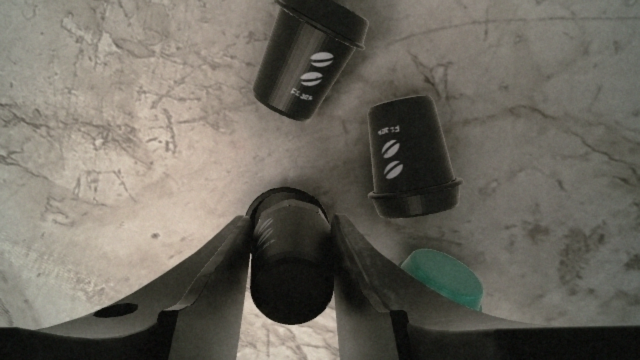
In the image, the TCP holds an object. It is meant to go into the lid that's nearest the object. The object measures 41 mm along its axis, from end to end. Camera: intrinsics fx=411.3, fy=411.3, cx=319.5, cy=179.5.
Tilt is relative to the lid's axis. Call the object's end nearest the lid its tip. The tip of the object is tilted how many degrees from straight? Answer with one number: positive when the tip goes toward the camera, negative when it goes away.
+3°
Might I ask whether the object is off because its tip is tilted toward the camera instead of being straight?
Yes
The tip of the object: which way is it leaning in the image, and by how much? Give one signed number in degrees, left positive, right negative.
6°
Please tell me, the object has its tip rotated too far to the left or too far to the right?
Too far to the left.
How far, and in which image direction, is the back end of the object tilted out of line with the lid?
6° to the right
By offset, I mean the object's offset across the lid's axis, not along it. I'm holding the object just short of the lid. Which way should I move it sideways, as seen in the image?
Left.
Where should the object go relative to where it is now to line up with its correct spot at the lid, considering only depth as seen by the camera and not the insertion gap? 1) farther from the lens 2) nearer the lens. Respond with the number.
1
